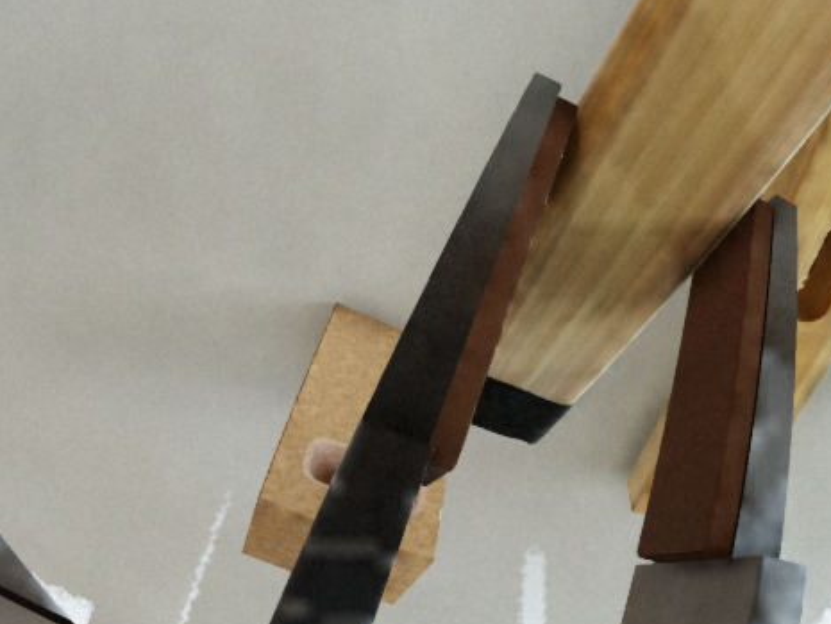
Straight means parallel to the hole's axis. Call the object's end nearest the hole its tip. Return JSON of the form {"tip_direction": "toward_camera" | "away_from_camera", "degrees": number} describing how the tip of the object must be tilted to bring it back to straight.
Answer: {"tip_direction": "toward_camera", "degrees": 12}
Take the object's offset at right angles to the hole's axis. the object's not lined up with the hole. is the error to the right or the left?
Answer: to the right
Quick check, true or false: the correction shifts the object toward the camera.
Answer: True
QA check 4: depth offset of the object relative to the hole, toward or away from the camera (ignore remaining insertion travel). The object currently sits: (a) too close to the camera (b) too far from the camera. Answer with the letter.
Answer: b
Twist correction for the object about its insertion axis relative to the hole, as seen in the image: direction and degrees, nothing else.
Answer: counterclockwise 3°
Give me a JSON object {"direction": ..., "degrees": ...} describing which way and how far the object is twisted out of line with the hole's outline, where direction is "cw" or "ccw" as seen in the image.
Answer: {"direction": "cw", "degrees": 3}
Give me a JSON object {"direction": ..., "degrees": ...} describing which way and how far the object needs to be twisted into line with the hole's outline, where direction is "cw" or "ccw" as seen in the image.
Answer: {"direction": "ccw", "degrees": 3}
